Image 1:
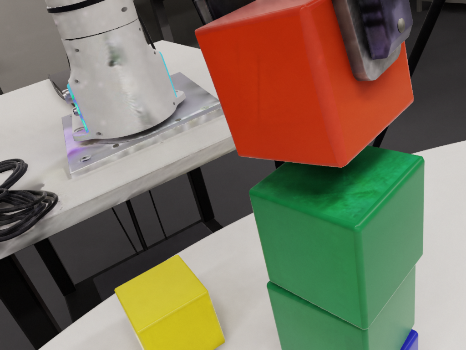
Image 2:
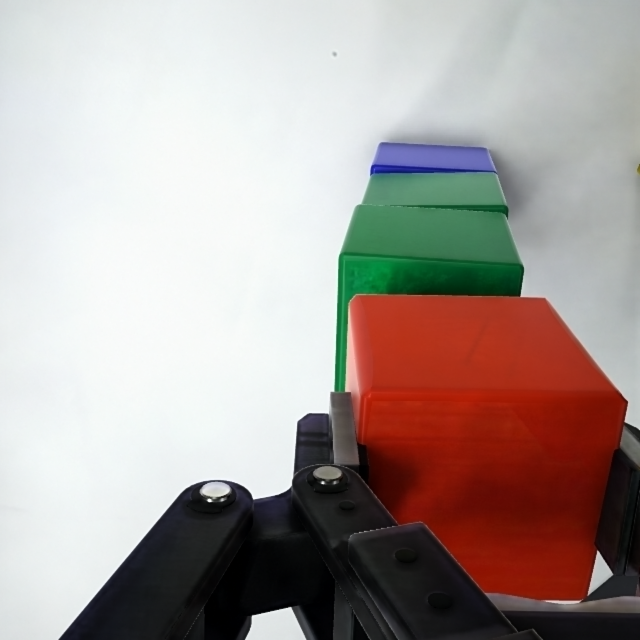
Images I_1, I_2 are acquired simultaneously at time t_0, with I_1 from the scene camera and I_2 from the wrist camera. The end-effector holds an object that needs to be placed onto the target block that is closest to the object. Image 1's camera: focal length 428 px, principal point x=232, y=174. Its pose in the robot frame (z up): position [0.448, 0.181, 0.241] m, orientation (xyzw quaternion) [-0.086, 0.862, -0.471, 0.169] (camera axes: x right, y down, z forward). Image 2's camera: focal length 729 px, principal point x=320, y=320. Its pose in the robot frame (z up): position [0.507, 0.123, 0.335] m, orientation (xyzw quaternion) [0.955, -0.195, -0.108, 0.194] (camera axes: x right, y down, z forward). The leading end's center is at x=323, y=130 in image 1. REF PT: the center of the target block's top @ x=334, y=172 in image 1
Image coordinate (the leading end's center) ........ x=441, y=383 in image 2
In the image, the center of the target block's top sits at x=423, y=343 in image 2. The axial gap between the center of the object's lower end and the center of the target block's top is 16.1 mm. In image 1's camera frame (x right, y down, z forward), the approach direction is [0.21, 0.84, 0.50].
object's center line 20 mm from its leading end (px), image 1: x=310, y=80
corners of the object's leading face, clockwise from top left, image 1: x=236, y=157, x=309, y=103, x=417, y=101, x=344, y=170
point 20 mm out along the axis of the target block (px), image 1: x=329, y=126
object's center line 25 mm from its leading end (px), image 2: x=459, y=435
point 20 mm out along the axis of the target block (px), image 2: x=423, y=378
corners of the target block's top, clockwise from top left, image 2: x=338, y=253, x=526, y=265, x=502, y=427, x=333, y=412
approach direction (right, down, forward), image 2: [0.13, -0.41, 0.90]
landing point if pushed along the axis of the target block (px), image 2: x=440, y=354
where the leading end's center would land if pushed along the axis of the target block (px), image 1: x=327, y=166

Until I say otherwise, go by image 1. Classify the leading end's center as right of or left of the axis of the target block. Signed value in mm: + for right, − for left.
-2.1

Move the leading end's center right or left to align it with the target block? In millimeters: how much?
2.1 mm right

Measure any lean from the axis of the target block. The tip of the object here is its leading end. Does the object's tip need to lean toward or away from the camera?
It needs to lean away from the camera.

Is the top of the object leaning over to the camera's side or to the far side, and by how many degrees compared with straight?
To the far side, 3 degrees.

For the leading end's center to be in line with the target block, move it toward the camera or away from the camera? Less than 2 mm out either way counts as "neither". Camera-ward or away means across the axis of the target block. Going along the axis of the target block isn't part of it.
toward

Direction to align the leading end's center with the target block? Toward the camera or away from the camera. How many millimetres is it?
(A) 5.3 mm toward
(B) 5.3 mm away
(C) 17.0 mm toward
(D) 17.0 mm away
A

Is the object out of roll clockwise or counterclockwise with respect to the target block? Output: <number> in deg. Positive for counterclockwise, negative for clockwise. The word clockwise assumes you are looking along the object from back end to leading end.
0

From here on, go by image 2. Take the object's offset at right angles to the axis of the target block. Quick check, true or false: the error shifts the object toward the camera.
False

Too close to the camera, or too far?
Too far.
